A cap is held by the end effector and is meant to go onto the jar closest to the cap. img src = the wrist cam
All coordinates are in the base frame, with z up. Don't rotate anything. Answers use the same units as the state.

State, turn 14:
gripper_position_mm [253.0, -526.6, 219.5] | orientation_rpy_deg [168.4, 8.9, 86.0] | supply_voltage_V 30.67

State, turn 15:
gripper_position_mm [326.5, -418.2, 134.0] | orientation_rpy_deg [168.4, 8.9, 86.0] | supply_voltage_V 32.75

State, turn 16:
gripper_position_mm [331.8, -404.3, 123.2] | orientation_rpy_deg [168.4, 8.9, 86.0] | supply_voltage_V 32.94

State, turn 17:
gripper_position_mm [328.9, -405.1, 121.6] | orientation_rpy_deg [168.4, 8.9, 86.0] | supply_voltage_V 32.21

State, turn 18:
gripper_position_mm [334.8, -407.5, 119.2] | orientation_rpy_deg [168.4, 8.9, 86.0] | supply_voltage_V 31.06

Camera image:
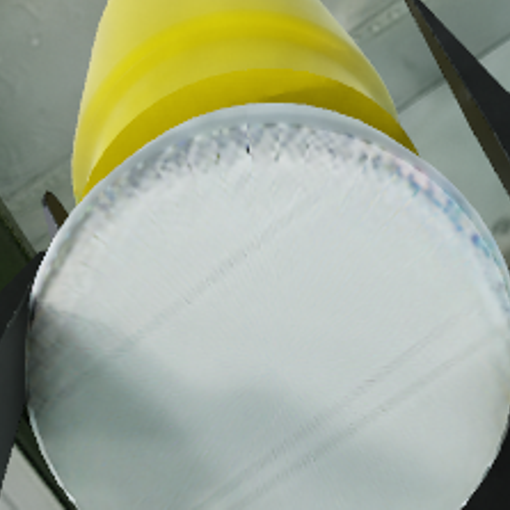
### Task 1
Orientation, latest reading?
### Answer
[168.4, 8.9, 86.0]
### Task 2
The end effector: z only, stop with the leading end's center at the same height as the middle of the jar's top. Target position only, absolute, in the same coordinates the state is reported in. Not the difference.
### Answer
[334.8, -407.5, 108.0]
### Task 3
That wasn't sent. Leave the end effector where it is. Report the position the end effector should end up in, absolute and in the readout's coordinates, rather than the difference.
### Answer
[334.8, -407.5, 119.2]
